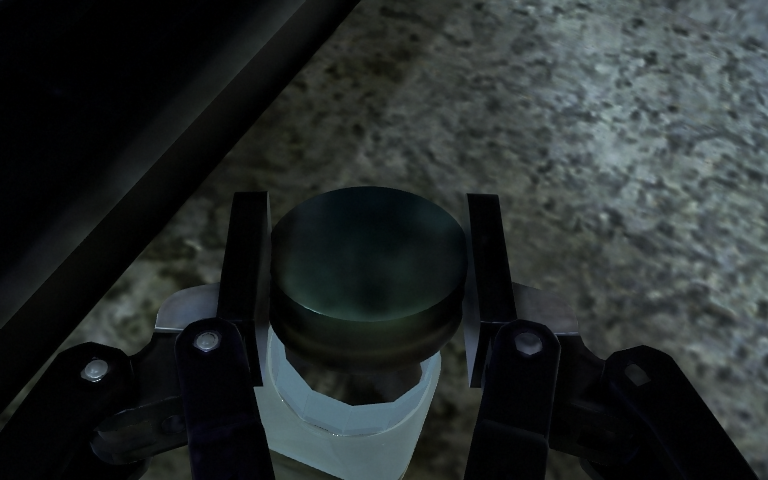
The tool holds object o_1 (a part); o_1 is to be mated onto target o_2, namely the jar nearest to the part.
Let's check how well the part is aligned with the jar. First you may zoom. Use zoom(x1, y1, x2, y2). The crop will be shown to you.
zoom(210, 180, 510, 480)
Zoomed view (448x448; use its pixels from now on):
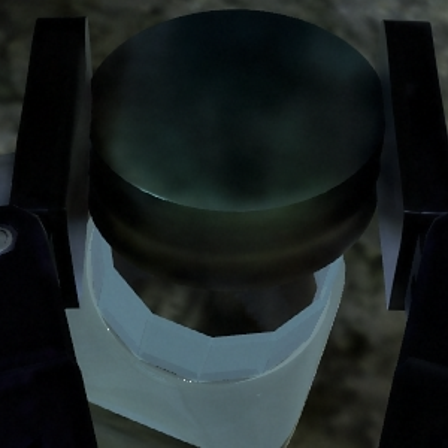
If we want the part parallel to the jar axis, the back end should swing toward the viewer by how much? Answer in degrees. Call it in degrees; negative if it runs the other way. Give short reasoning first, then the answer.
Lower end at [233, 177]
10 mm back along its center line: [233, 128]
If it were straight, that would be at [245, 139]
The difference has a component of 8.5 px away from the viewer
At about 5.48 px/mm, that's 8.5 / 5.48 = 1.6 mm
Its back end leans asin(1.6 / 10) = 9° that way, so its lower end points toward the viewer
So: +9
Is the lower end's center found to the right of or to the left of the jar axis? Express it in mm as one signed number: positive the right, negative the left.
-0.9
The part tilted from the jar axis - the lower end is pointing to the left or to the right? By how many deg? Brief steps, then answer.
Lower end at [233, 177]
10 mm back along its center line: [233, 128]
If it were straight, that would be at [245, 139]
The difference has a component of 14.6 px to the left
At about 6.89 px/mm, that's 14.6 / 6.89 = 2.1 mm
Its back end leans asin(2.1 / 10) = 12° that way, so its lower end points to the right
So: 12 deg right
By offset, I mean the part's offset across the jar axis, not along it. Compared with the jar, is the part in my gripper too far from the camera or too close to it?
It's too far from the camera.
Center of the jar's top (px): [221, 231]
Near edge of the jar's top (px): [186, 339]
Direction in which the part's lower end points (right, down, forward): [-0.02, 0.76, 0.64]
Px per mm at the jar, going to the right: 6.4
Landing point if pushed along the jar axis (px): [220, 215]
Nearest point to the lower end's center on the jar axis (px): [233, 194]
